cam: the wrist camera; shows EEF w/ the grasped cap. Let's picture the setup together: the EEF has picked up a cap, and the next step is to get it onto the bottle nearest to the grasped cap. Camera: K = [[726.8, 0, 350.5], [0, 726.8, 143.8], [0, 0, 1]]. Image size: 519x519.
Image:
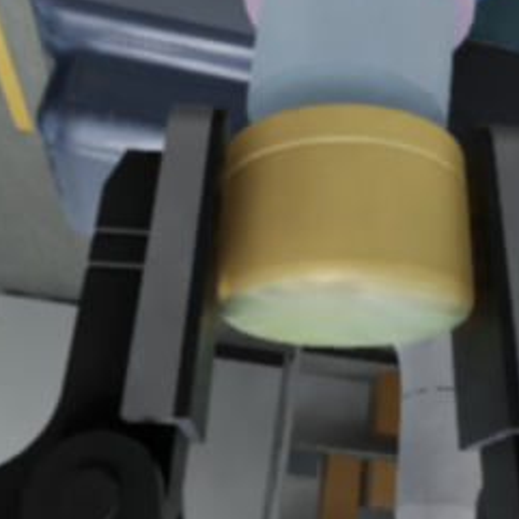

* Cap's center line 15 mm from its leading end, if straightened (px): (331, 269)
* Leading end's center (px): (344, 164)
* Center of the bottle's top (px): (346, 122)
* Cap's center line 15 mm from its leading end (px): (343, 270)
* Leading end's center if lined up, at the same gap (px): (342, 152)
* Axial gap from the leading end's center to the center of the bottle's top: 4.6 mm
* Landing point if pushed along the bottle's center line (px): (347, 135)
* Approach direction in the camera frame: [0.10, -0.86, 0.51]
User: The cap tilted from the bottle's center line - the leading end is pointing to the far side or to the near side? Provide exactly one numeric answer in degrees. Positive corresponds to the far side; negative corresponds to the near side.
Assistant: -1
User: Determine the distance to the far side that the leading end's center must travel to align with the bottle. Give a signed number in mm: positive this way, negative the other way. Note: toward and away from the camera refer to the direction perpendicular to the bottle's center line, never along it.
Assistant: -3.4
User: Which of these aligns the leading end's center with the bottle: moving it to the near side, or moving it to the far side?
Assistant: Near side
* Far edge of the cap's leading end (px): (338, 212)
